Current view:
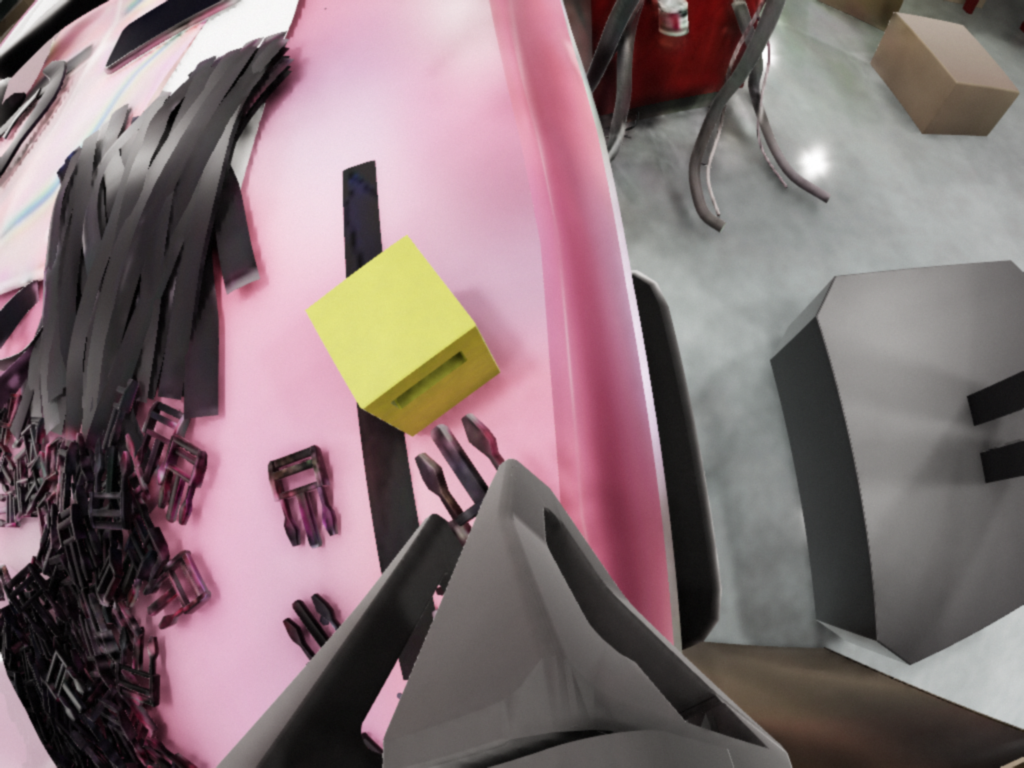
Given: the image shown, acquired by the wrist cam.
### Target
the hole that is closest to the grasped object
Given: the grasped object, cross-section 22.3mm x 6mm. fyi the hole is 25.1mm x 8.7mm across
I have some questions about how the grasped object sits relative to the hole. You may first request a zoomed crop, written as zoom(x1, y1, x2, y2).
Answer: zoom(260, 230, 600, 570)
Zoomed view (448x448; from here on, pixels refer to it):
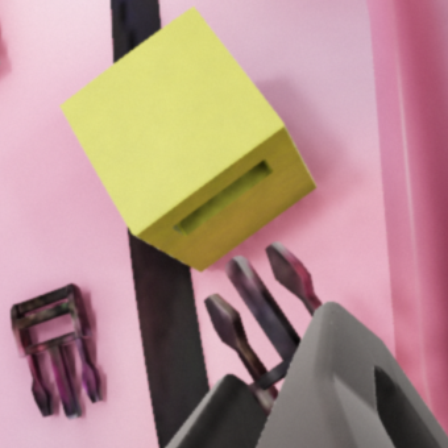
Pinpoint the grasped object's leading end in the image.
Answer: (233, 260)
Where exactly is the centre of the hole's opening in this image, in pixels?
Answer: (223, 199)
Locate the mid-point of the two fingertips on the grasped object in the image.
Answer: (298, 361)
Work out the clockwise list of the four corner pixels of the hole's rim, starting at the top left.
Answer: (171, 227), (265, 158), (273, 171), (185, 236)
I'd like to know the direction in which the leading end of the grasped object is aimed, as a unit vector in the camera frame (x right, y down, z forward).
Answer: [-0.56, -0.79, 0.24]
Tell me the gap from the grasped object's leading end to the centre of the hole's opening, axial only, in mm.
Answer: 19.5
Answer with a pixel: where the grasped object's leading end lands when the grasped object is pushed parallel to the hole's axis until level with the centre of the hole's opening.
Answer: (180, 180)
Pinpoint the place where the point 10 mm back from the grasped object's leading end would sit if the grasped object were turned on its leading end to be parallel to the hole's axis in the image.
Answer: (263, 304)
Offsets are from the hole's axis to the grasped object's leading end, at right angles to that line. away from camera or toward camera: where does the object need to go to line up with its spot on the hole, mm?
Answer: away from camera, 19.6 mm
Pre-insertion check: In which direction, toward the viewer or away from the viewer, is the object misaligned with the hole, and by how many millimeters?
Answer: Toward the viewer, 19.6 mm
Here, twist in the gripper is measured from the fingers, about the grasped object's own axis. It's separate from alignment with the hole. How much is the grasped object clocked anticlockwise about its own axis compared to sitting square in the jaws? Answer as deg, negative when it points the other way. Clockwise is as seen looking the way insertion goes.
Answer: 2
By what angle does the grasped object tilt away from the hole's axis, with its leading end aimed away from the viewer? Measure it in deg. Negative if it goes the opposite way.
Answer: -4
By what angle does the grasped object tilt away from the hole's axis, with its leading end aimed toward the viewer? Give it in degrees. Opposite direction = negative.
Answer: 4
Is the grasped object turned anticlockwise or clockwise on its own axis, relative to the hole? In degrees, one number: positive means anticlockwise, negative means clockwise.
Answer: 21
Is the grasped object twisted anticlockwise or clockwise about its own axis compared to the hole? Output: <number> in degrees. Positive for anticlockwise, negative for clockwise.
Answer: 21
